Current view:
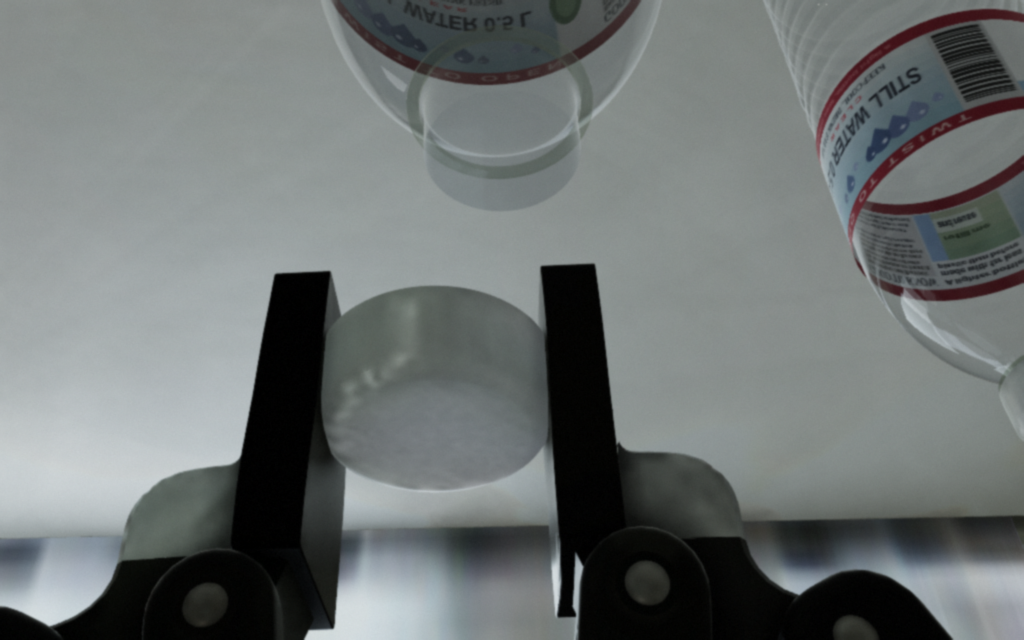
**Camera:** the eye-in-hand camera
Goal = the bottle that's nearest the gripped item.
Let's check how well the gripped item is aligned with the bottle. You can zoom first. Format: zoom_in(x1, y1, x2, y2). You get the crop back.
zoom_in(140, 0, 670, 530)
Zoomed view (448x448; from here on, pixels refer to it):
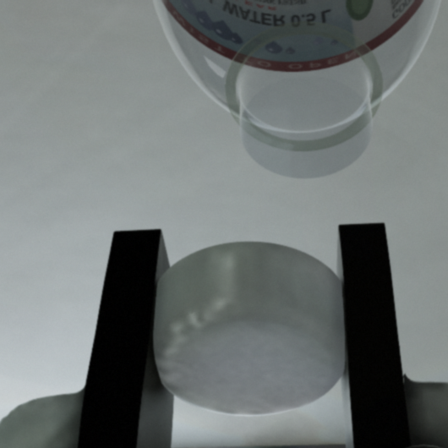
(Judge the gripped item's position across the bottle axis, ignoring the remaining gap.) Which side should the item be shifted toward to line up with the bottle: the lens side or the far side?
the lens side
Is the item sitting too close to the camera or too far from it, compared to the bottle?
Too far
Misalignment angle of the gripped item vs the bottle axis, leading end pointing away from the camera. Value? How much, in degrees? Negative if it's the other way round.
1
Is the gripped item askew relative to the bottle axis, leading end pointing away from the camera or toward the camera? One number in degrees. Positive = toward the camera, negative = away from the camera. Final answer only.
-1
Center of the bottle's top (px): (306, 130)
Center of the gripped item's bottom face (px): (250, 303)
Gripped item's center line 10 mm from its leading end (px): (249, 360)
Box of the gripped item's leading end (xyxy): [153, 238, 345, 358]
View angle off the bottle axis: 41 deg
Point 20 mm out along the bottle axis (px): (311, 217)
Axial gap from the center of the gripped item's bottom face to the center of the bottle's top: 32.0 mm
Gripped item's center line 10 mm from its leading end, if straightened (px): (250, 360)
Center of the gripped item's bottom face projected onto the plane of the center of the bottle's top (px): (252, 156)
